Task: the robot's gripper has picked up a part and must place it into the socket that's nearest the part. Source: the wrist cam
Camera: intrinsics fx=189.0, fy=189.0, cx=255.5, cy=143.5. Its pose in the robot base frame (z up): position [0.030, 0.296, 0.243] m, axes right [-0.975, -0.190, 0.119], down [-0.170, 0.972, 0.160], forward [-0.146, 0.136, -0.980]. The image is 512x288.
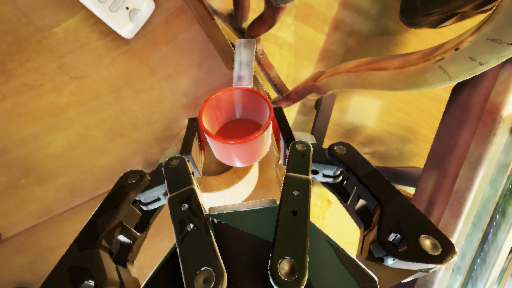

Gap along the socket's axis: 10.7 mm
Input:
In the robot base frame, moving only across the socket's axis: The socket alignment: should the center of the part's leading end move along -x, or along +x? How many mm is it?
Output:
+x, 24.4 mm
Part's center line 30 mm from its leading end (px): [236, 116]
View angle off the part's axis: 36°
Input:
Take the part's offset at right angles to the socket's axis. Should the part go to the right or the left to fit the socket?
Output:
It should go to the left.
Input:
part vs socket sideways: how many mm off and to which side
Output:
24.8 mm, right
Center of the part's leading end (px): [241, 140]
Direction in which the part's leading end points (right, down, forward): [0.04, 0.56, 0.83]
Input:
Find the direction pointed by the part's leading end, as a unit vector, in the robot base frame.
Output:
[-0.26, 0.65, -0.72]
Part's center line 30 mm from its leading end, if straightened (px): [237, 115]
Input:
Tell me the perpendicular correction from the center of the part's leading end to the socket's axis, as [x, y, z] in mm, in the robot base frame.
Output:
[24.4, 6.7, -1.8]
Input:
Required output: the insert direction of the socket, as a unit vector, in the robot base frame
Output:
[-0.24, 0.66, -0.71]
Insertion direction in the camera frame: [0.02, 0.57, 0.82]
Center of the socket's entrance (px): [213, 150]
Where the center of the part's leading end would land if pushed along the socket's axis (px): [242, 147]
